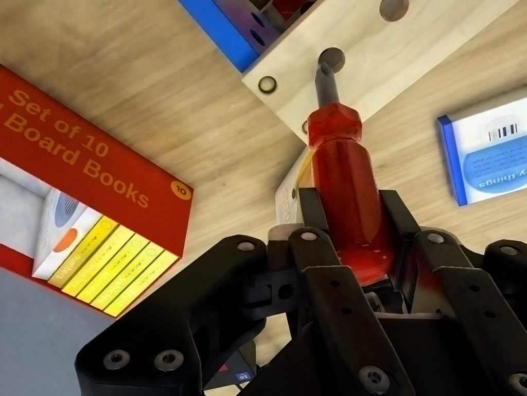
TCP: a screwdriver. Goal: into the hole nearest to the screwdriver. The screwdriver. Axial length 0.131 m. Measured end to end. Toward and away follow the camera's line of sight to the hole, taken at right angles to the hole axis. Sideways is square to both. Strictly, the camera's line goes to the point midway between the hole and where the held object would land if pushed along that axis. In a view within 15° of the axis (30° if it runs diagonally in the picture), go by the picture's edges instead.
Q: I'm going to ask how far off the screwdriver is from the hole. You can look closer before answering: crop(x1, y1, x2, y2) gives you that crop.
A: crop(270, 0, 370, 100)
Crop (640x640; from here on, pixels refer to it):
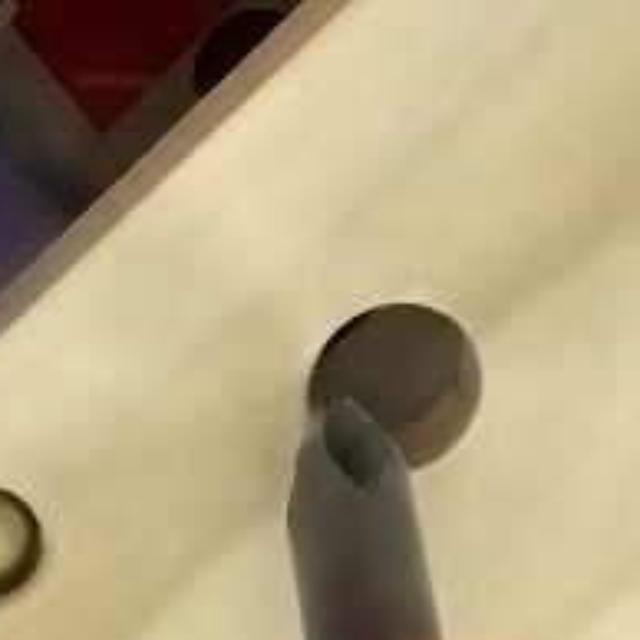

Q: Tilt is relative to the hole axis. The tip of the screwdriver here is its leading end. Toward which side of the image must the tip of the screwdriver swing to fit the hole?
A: Left

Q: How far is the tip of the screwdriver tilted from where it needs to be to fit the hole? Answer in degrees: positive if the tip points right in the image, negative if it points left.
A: +5°

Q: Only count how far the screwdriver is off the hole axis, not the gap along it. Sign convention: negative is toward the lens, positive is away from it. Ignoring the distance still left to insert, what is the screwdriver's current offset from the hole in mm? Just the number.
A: -3

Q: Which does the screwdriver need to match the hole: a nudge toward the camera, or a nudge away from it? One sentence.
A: It needs a nudge away from the camera.

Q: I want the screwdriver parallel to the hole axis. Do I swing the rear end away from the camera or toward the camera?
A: Toward

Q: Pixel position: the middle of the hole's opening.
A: (394, 390)

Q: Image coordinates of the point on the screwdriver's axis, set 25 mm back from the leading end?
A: (363, 583)

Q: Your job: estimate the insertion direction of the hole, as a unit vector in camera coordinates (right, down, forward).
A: [-0.02, -0.61, 0.80]

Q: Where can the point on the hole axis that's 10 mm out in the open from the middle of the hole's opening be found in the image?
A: (412, 434)

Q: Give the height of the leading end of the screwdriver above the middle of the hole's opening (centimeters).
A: 0.6 cm

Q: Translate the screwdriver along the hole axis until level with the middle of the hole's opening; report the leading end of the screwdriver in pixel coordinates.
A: (323, 389)

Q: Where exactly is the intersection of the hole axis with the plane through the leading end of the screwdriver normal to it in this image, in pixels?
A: (405, 418)

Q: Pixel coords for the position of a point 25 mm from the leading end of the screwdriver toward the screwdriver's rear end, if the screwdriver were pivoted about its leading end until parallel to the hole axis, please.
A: (375, 536)

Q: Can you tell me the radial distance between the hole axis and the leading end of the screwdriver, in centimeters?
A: 0.6 cm
